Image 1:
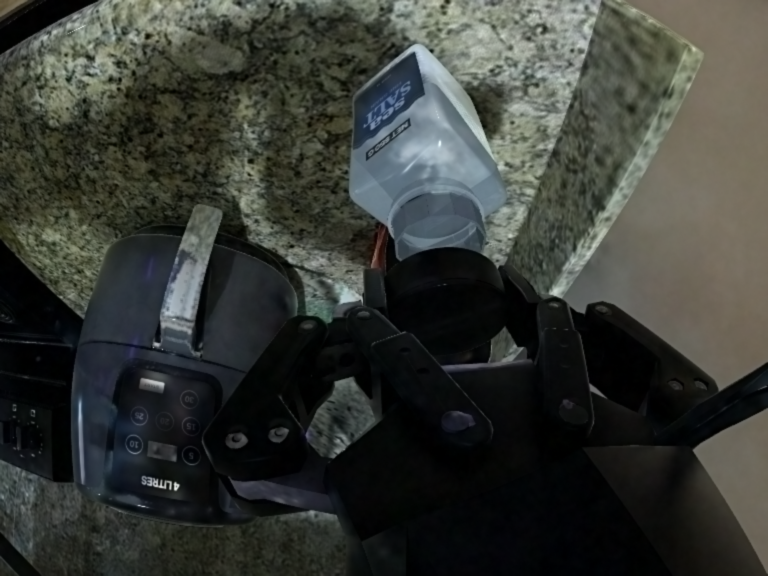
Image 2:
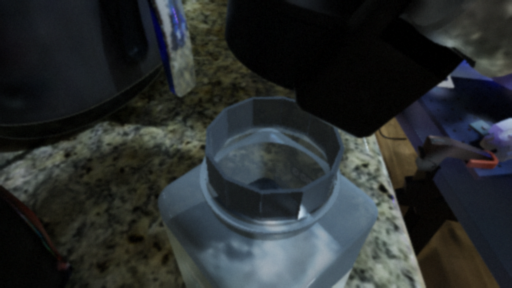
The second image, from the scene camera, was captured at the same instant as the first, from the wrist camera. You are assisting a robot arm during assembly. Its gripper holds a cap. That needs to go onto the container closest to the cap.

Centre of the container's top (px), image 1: (441, 246)
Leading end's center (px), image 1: (441, 289)
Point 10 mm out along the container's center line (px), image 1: (443, 262)
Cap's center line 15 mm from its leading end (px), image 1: (445, 317)
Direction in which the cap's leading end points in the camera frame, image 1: [-0.04, -0.78, 0.62]
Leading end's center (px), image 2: (319, 42)
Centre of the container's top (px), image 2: (273, 138)
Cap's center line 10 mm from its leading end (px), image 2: (328, 9)
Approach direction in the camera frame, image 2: [-0.01, 0.70, 0.71]
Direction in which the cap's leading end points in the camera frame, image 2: [-0.12, 0.69, 0.71]
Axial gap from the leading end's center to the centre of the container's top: 34.1 mm
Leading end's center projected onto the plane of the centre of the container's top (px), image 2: (305, 128)
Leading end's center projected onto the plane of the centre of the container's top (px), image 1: (432, 232)
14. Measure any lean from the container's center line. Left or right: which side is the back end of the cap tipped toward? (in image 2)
Right
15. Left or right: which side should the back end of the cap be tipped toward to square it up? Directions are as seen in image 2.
Left
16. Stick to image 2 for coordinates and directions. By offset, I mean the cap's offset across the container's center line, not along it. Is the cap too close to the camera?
No.
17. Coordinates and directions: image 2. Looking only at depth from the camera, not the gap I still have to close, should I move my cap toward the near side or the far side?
Toward the near side.
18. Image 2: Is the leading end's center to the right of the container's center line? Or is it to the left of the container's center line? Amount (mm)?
Right, 11.0 mm
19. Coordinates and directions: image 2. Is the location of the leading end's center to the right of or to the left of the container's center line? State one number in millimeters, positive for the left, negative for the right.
-11.0
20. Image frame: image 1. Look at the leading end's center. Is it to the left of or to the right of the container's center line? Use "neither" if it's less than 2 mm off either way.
Left
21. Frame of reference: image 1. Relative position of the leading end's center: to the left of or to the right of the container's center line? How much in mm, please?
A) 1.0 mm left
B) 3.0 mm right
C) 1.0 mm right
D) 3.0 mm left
D
